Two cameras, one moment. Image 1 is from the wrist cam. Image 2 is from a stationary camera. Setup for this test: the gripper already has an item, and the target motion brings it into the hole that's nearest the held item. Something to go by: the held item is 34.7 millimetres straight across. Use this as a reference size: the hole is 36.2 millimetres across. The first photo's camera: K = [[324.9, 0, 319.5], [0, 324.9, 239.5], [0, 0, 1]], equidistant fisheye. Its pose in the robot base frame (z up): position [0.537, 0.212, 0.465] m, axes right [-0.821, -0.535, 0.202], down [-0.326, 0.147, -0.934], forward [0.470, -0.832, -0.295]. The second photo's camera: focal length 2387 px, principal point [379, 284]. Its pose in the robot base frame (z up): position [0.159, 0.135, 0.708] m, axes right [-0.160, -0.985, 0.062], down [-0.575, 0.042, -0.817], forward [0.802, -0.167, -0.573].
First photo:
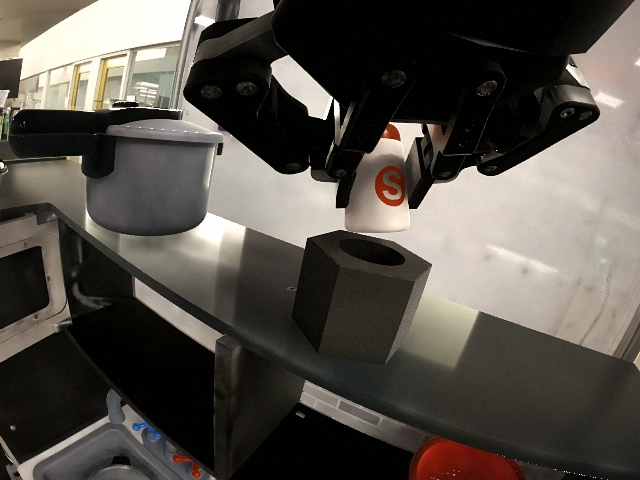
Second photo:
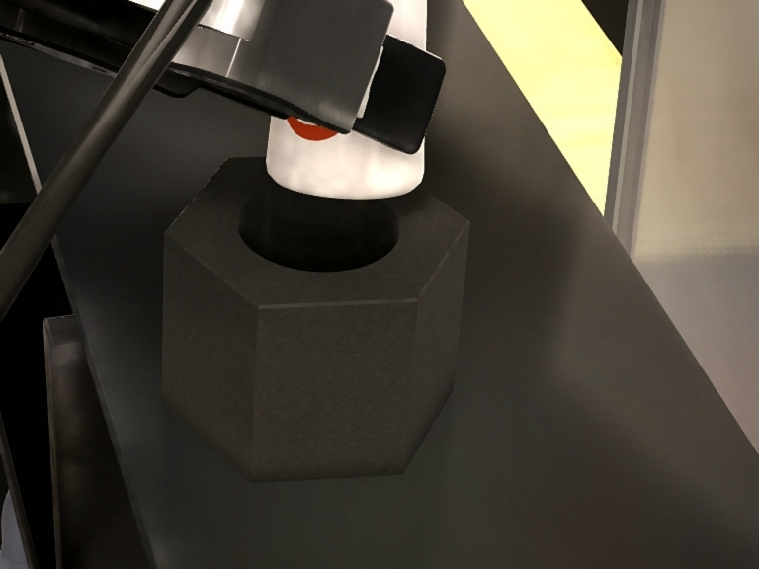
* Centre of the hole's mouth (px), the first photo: [372, 251]
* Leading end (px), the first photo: [377, 231]
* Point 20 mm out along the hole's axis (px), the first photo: [381, 214]
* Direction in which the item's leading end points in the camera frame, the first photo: [0.03, 1.00, 0.09]
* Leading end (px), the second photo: [344, 182]
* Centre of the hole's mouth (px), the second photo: [318, 225]
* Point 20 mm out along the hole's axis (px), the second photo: [323, 148]
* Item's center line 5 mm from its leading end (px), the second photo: [345, 160]
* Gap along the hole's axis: 10 mm
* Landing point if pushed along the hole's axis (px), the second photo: [341, 219]
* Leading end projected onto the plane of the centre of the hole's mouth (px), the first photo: [372, 248]
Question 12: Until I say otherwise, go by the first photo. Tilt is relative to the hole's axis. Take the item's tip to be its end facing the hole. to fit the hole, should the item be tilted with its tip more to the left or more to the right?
left
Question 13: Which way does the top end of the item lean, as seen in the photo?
Left
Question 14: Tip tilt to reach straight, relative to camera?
9° away from the camera.
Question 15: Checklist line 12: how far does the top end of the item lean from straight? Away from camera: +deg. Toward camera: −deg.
9°
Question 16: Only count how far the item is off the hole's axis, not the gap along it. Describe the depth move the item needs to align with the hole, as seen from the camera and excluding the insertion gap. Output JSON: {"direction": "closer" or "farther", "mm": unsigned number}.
{"direction": "closer", "mm": 6}
